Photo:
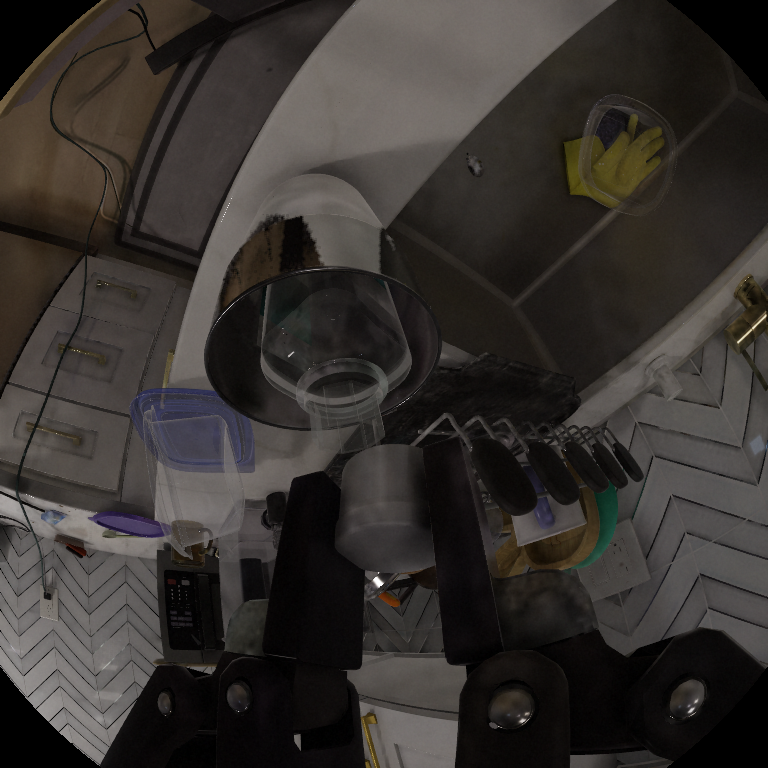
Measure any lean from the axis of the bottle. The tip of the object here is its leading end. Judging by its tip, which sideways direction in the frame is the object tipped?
Right
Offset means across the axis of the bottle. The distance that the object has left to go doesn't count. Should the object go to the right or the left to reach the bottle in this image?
The left
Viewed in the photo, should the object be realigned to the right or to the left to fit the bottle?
Left
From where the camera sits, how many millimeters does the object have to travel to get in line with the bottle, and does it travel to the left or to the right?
8.2 mm, to the left
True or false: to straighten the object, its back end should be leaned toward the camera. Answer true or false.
false
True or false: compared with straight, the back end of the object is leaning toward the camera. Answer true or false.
true
